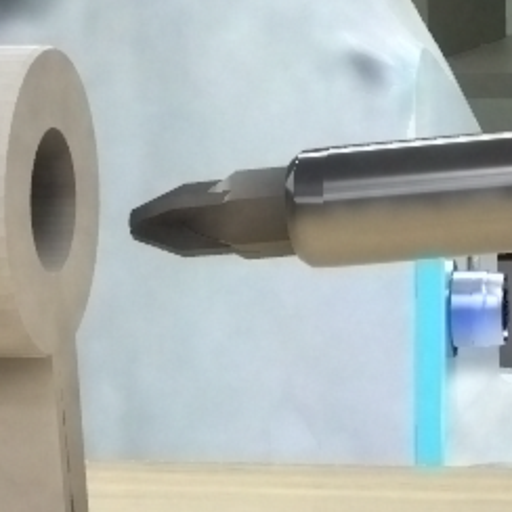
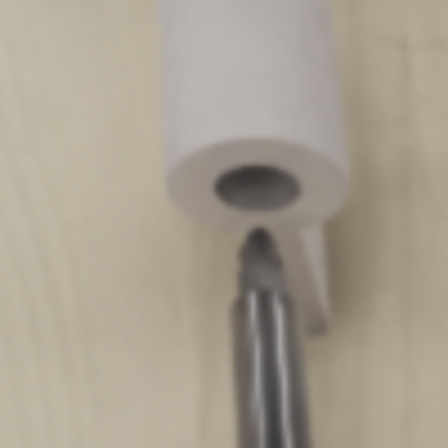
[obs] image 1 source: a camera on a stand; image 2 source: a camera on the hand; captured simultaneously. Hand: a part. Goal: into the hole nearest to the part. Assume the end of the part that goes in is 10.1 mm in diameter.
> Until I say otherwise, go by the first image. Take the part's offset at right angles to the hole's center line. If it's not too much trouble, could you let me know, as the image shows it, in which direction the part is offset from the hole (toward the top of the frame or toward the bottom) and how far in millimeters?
Toward the bottom of the frame, 2.0 mm
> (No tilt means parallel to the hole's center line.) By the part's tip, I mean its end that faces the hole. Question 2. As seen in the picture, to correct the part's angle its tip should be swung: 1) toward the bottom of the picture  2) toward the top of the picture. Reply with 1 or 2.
2
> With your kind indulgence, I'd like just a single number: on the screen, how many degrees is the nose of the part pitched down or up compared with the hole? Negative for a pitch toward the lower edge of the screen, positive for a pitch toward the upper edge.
-5°
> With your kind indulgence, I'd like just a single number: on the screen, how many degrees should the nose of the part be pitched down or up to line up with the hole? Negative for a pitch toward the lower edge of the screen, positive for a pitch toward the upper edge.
+5°
